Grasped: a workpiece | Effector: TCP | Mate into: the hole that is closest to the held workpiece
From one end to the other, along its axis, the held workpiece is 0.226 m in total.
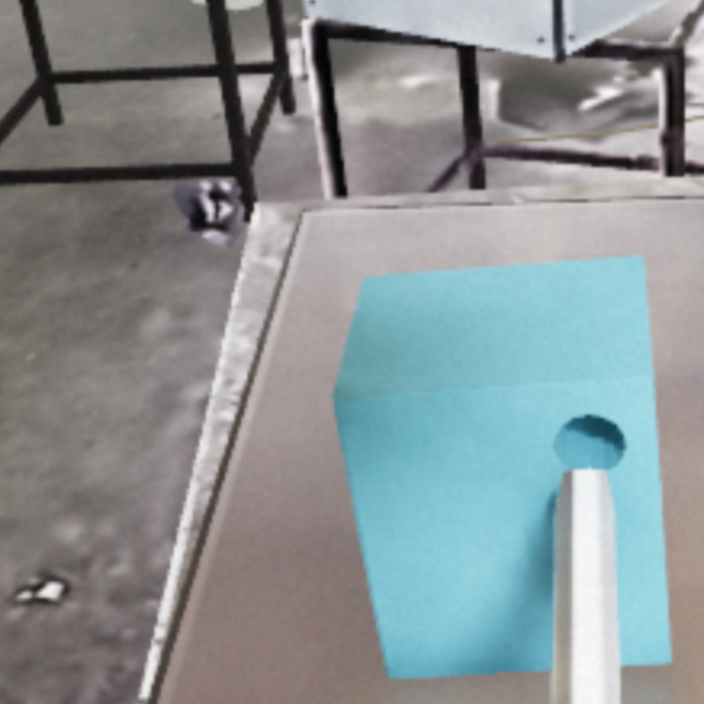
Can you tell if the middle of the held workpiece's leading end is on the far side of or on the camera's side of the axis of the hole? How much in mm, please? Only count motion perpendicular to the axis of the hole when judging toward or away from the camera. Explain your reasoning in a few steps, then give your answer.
Leading end at [584, 471], hole at [588, 445]
Gap along the axis ≈ 0.8 mm
Pushed straight in, it lands at [584, 468]
Its miss has a component of 22.8 px away from the camera
Scale that way ≈ 5.98 px/mm
Offset = 22.8 / 5.98 = 3.8 mm
Answer: Far side, 3.8 mm

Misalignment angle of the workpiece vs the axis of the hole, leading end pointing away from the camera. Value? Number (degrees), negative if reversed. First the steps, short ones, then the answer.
Leading end at [584, 471]
30 mm back along its center line: [582, 601]
If it were straight, that would be at [585, 607]
The difference has a component of 6.2 px towards the camera
At about 6.35 px/mm, that's 6.2 / 6.35 = 1.0 mm
Its back end leans asin(1.0 / 30) = 2° that way, so its leading end points away from the camera
Answer: 2

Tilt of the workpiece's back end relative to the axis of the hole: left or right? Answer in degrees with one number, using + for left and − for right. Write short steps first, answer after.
Leading end at [584, 471]
30 mm back along its center line: [582, 601]
If it were straight, that would be at [585, 607]
The difference has a component of 3.4 px left
At about 8.13 px/mm, that's 3.4 / 8.13 = 0.4 mm
Its back end leans asin(0.4 / 30) = 1° that way, so its leading end points right
Answer: 1
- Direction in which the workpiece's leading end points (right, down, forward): [0.03, -0.52, 0.86]
